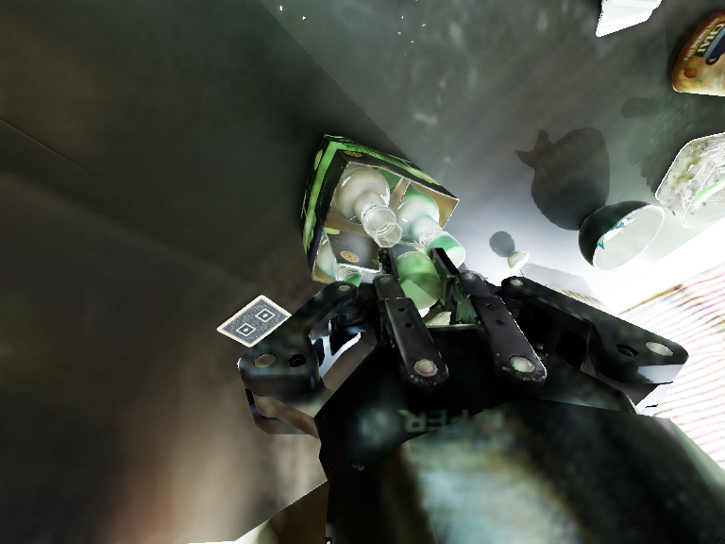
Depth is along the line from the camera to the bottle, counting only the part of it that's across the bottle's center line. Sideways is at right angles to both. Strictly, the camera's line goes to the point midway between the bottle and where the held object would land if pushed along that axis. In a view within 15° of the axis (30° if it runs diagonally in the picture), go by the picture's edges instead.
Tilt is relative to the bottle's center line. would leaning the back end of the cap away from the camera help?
yes
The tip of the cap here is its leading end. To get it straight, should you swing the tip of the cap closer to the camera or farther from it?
closer
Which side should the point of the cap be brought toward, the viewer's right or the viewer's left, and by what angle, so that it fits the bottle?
The viewer's left, 9°
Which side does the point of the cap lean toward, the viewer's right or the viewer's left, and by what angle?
The viewer's right, 9°
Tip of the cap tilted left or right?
Right
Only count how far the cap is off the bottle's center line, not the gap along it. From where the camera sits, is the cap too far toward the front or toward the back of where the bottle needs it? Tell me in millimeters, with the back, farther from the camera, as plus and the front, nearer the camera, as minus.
+2.6 mm
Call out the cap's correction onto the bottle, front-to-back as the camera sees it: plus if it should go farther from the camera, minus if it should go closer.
-2.6 mm
